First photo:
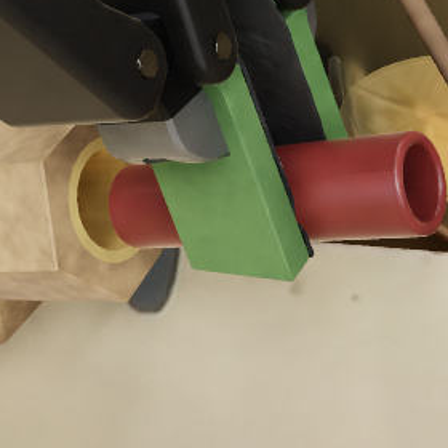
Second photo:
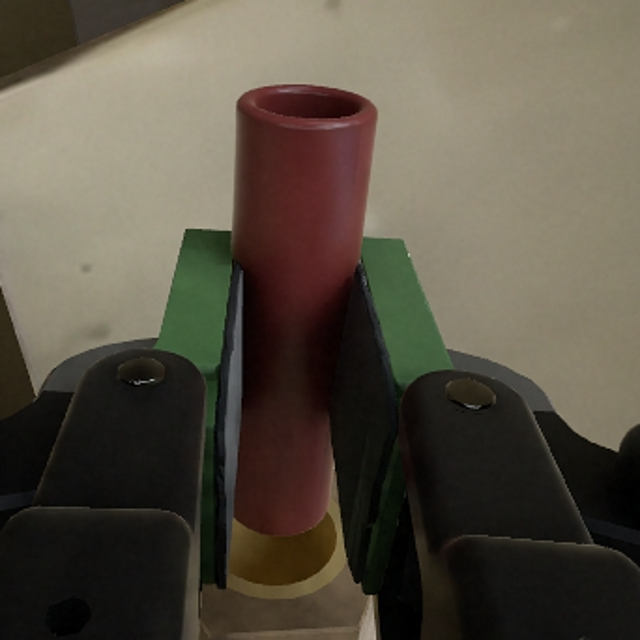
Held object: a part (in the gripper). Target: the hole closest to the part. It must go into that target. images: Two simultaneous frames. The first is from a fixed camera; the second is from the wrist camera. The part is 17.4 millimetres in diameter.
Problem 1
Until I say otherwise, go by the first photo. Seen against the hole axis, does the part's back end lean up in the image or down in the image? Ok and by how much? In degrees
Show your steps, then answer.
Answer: Leading end at [135, 205]
50 mm back along its center line: [342, 188]
If it were straight, that would be at [342, 192]
The difference has a component of 3.2 px up in the image
At about 5.77 px/mm, that's 3.2 / 5.77 = 0.6 mm
Its back end leans asin(0.6 / 50) = 1° that way, so its leading end points down in the image
Answer: Up, 1°
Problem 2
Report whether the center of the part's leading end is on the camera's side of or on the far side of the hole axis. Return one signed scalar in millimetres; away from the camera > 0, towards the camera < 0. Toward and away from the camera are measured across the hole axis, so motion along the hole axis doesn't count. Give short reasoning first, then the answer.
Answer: The first photo: leading end at [135, 205], hole at [113, 198]
The second photo: leading end at [276, 497], hole at [271, 530]
Let g be the gap along the axis, d the offset away from the first photo's camera, and s the offset downward in the first photo
s ≈ 1.8 mm
In the first photo it looks 4.5 mm out along the axis: 0.72 g + 0.69 d = 4.5
In the second photo it looks 0.4 mm across the axis (right is positive): -0.88 d + 0.47 s = 0.4
Solving: g = 5.8 mm, d = 0.5 mm
Answer: 0.5
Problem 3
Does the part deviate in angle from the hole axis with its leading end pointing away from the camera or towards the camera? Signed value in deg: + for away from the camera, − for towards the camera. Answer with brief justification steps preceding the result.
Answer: If it were straight, the part would be seen about 47° from end-on
It's seen about 47° from end-on
Its back end leans 47 - 47 = 0°
Answer: 0
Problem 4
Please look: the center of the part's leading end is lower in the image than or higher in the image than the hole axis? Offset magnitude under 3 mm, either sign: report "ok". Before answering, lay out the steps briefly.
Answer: Leading end at [135, 205], hole at [113, 198]
Gap along the axis ≈ 5.7 mm
Pushed straight in, it lands at [116, 206]
Its miss has a component of 8.7 px down in the image
Scale that way ≈ 4.82 px/mm
Offset = 8.7 / 4.82 = 1.8 mm
Answer: ok
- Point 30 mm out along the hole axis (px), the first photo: [225, 190]
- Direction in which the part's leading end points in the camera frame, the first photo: [-0.75, 0.19, 0.63]
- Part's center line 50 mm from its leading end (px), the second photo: [298, 219]
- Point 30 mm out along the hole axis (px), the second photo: [283, 382]
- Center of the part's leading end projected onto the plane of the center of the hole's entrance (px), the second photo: [274, 522]
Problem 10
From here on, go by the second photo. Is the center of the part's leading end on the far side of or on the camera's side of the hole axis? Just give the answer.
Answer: Far side
